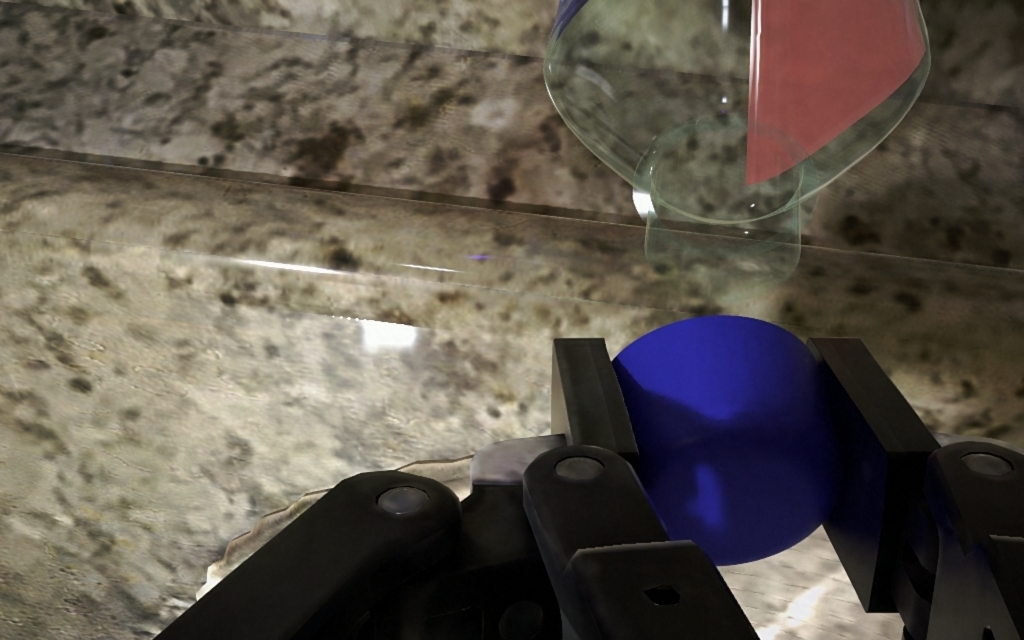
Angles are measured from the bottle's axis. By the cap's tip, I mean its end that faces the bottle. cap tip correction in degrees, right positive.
10
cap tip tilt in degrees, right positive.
-10
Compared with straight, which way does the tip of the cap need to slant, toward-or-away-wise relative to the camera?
Toward the camera
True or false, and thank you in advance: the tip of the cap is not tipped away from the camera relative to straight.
False
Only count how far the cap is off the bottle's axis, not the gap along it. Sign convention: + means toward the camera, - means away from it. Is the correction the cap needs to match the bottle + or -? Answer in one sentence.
The correction is -.
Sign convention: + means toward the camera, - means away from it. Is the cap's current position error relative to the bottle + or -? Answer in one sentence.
The error is +.
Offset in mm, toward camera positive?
9.0 mm
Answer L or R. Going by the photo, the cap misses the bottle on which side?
L
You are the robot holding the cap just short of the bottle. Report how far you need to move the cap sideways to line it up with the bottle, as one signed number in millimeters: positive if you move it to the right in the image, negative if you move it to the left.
+1.1 mm
